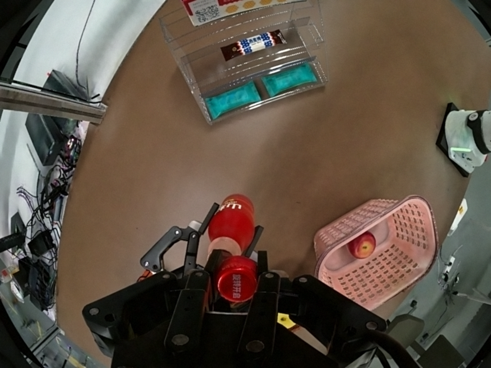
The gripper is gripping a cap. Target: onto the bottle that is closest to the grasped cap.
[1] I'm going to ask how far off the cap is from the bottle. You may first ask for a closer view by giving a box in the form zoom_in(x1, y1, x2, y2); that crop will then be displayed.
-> zoom_in(190, 210, 290, 310)
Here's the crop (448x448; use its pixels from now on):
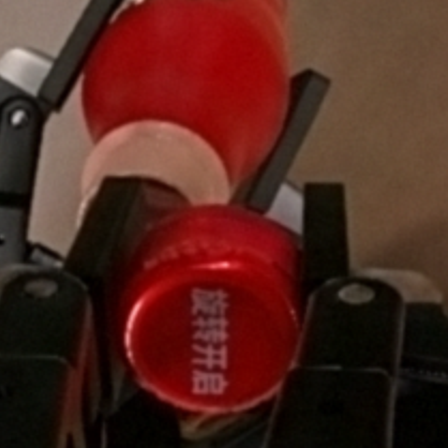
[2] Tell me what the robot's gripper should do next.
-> Tilt the cap's tail end 3° farther from the camera, pivoting on its leading end. Shift the cap 14.4 mm left and 4.7 mm farther from the camera. Then guide it straight on.
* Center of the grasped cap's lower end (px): (218, 281)
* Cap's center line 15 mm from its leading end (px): (211, 328)
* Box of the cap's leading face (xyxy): [129, 201, 307, 355]
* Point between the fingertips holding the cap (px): (224, 237)
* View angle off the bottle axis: 29°
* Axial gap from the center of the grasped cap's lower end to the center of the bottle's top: 18.1 mm
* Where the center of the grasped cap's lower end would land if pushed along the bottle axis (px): (226, 230)
